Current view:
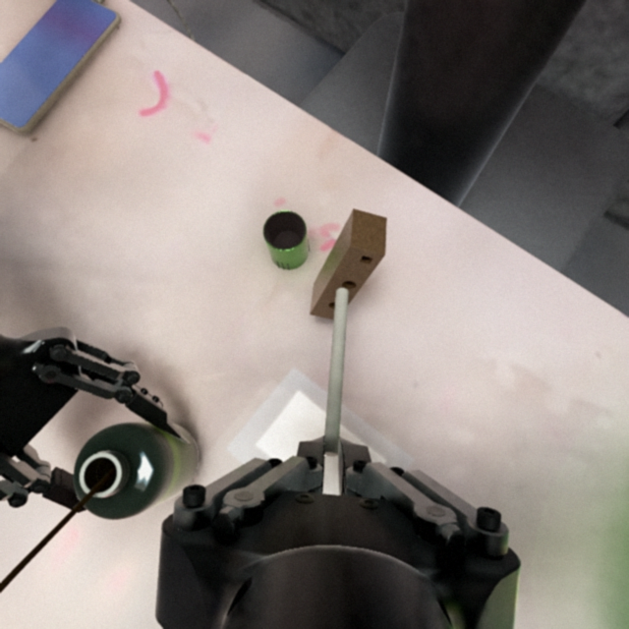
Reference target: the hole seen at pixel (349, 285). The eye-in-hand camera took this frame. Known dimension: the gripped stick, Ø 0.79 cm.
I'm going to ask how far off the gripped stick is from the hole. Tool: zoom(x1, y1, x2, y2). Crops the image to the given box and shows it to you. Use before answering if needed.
zoom(280, 230, 400, 350)
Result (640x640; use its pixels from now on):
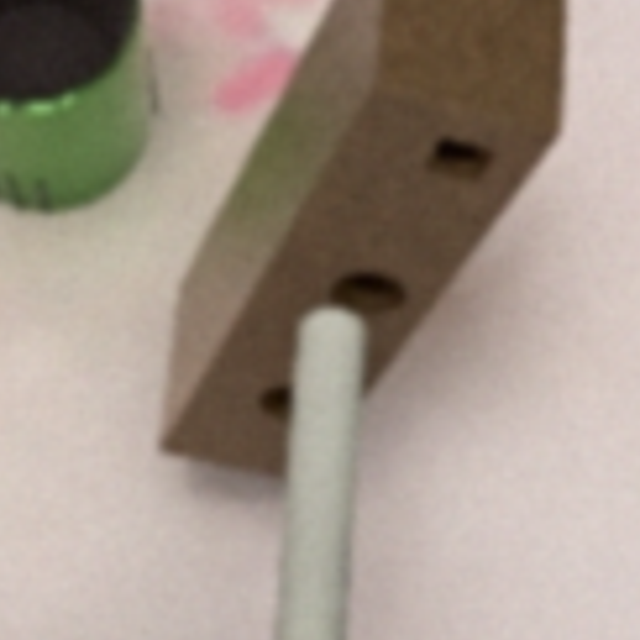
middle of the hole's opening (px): (368, 293)
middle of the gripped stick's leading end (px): (332, 326)
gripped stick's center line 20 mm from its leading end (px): (322, 465)
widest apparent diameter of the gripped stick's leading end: 66 px
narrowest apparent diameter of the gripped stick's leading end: 39 px
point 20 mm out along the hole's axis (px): (356, 430)
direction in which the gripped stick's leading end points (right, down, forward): [0.09, -0.83, 0.54]
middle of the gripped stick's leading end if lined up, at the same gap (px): (361, 379)
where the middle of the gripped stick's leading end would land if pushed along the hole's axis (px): (340, 238)
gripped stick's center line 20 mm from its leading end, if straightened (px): (319, 473)
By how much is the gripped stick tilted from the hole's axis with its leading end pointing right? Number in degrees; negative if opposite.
-0.9
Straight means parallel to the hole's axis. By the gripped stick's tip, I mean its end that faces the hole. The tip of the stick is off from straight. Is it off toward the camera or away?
away
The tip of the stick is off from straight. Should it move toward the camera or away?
toward
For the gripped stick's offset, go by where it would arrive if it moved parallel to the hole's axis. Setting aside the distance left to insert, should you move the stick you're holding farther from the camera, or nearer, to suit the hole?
Farther
